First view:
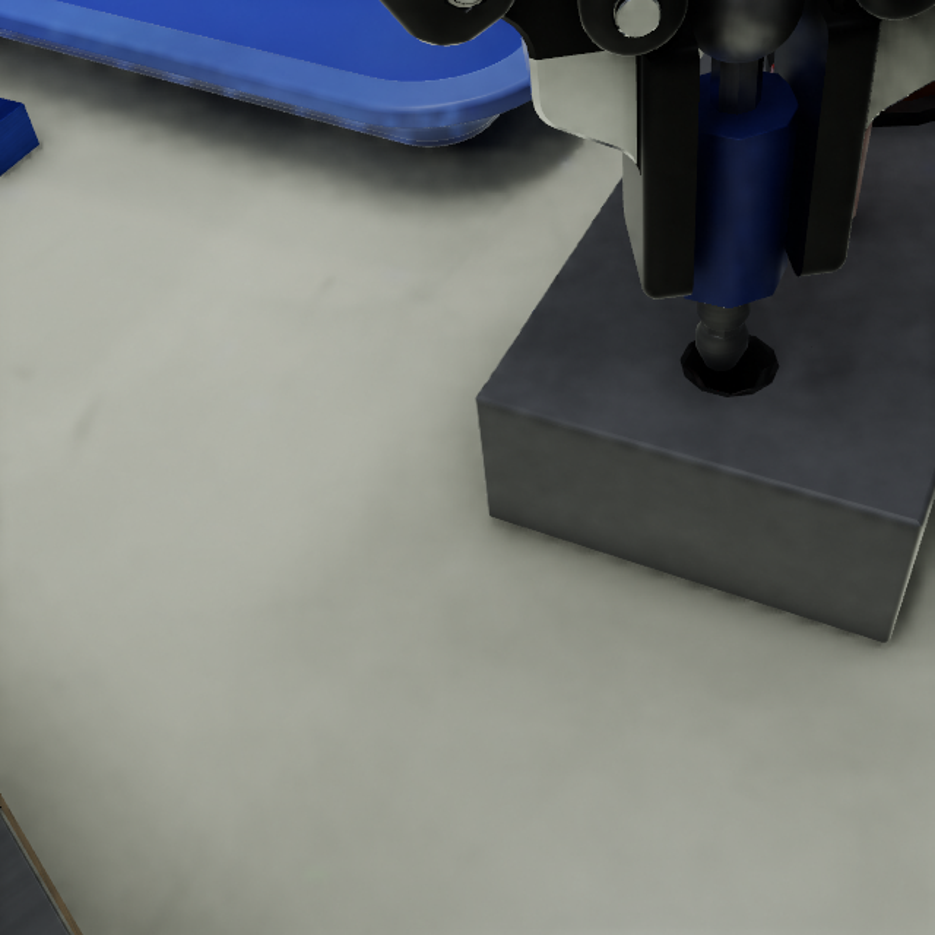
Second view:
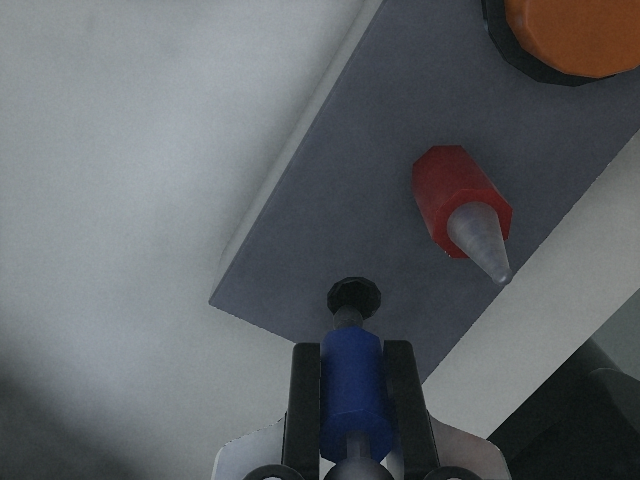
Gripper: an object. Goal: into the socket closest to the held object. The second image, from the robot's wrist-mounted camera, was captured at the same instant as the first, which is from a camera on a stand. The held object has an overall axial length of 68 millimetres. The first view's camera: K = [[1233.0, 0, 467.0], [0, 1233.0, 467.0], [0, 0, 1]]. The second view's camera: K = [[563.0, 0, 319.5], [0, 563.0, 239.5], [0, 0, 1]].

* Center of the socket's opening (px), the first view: (729,363)
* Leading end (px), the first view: (720,361)
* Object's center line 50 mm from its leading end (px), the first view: (736,72)
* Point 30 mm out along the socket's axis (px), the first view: (744,207)
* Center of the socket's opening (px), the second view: (354,299)
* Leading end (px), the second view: (347,311)
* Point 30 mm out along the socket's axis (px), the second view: (363,371)
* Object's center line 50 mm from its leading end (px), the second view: (356,456)
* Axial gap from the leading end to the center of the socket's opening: 0.3 cm
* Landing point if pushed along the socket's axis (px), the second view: (346,306)
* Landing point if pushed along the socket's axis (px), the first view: (719,373)

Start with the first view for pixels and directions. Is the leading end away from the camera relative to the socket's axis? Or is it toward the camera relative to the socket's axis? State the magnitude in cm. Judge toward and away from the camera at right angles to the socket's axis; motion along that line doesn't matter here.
Toward, 0.3 cm

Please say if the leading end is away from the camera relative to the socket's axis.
No

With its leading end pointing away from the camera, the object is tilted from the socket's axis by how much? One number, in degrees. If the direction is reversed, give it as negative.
0.3

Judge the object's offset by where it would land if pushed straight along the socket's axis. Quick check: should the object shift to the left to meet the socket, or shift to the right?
It should shift to the right.

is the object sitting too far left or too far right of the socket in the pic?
too far left

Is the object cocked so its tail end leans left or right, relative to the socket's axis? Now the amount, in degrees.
Left, 1.4 degrees

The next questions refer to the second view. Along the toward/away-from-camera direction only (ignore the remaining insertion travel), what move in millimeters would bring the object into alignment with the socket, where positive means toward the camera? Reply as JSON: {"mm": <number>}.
{"mm": 2}

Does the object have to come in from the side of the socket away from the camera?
Yes

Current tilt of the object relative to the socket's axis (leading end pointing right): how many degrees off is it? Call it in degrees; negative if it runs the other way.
1.4
